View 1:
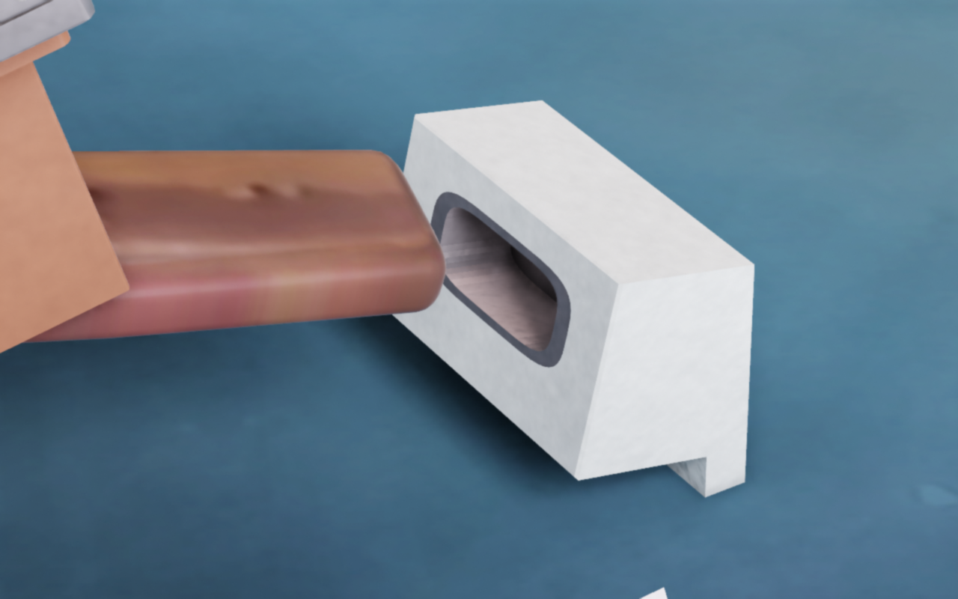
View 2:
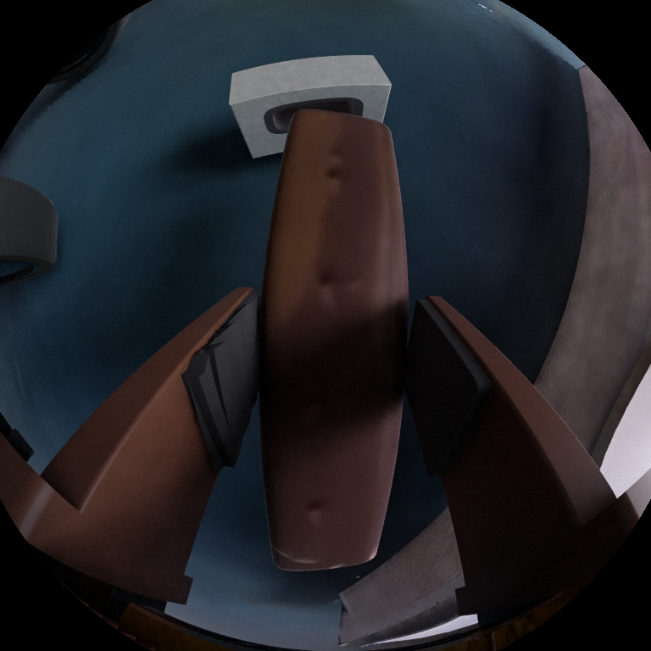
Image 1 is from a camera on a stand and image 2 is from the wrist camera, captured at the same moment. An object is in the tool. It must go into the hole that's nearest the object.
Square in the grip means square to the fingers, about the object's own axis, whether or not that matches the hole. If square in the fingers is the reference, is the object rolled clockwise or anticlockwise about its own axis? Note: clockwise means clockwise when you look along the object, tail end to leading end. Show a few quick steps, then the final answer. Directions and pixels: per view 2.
Across its leading end, its midline runs from (295, 116) to (383, 131)
Square in the fingers, that would run from (296, 122) to (385, 125)
So it's rolled about 12° clockwise
Final answer: Clockwise
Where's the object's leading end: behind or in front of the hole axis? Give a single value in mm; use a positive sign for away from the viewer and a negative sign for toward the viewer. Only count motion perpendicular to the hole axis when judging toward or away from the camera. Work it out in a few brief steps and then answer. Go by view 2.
View 2: leading end at (340, 122), hole at (314, 115)
View 1: leading end at (418, 229), hole at (497, 278)
Let g be the gap along the axis, d the offset away from view 2's camera, and s the offset to the right in view 2
s ≈ 9.7 mm
In view 2 it looks 4.5 mm out along the axis: 0.65 g + 0.76 d - 0.04 s = 4.5
In view 1 it looks -10.8 mm across the axis (down is positive): 0.92 d + 0.39 s = -10.8
Solving: g = 26.1 mm, d = -15.9 mm
Final answer: -15.9
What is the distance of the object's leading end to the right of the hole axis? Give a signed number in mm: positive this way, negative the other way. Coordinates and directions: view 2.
9.7
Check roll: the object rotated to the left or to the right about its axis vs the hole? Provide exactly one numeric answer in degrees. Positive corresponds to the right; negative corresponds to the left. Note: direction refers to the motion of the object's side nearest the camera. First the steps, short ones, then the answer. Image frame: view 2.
Across its leading end, its midline runs from (295, 116) to (383, 131)
Matched to the hole, that would run from (296, 122) to (385, 125)
So it's rolled about 11° to the right
Final answer: 11
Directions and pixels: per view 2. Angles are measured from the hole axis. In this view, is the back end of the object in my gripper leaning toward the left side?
Yes
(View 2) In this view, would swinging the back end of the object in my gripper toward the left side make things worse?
Yes
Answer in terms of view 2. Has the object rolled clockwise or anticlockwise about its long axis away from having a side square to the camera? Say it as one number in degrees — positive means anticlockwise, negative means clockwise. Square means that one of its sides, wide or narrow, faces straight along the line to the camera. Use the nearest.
-13
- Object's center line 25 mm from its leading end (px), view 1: (289, 234)
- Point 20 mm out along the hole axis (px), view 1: (409, 290)
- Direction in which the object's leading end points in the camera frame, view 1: [0.91, -0.05, 0.41]
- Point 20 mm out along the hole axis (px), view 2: (320, 142)
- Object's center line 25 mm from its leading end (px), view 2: (339, 173)
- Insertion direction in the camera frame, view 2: [-0.16, -0.99, 0.04]
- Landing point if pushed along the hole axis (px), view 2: (328, 85)
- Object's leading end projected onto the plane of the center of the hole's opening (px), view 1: (535, 213)
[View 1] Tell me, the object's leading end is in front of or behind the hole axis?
In front
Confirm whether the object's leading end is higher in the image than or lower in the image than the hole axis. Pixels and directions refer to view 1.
Higher
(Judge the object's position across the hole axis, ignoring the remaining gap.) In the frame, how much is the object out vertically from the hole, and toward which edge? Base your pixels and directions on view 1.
11.0 mm, toward the top edge
